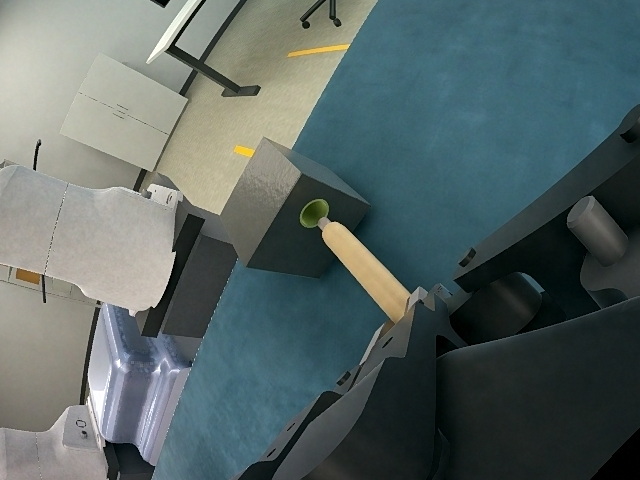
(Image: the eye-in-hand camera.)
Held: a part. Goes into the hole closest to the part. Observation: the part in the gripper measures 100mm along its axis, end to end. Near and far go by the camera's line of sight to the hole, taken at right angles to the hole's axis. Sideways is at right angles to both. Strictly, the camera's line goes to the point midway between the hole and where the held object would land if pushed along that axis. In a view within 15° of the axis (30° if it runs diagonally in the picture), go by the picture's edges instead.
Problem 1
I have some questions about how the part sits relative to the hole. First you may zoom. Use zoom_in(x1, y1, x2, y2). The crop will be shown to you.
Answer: zoom_in(280, 170, 400, 290)
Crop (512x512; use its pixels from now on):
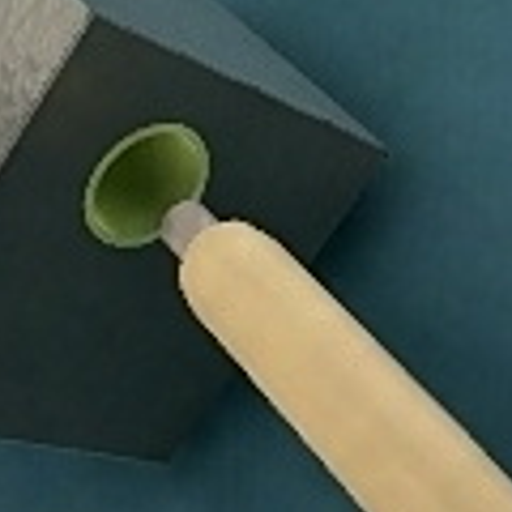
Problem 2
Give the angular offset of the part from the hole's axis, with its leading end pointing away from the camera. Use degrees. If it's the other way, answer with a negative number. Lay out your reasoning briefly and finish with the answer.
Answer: If it were straight, the part would be seen about 48° from end-on
It's seen about 52° from end-on
Its rear end leans 52 - 48 = 4° farther from the camera, so its leading end points closer to the camera
So: -4
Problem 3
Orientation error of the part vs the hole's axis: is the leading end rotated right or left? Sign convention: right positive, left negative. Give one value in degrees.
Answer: -1
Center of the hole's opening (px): [148, 186]
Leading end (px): [178, 216]
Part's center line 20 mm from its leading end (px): [275, 321]
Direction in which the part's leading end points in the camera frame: [-0.53, -0.61, 0.59]
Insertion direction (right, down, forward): [-0.49, -0.59, 0.64]
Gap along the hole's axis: 9.4 mm
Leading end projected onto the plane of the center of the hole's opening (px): [140, 175]
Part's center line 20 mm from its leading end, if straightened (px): [268, 317]
